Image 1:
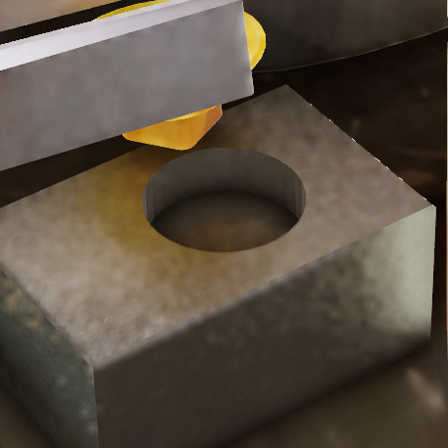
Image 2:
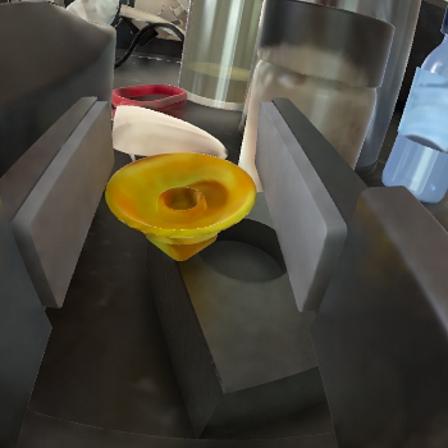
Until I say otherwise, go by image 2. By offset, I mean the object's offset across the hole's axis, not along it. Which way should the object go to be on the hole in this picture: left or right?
right
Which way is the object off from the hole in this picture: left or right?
left
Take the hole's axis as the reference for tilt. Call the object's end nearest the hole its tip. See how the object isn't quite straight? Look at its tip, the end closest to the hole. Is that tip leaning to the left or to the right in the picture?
Right
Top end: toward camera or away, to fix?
away
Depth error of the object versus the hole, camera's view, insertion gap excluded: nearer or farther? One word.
nearer
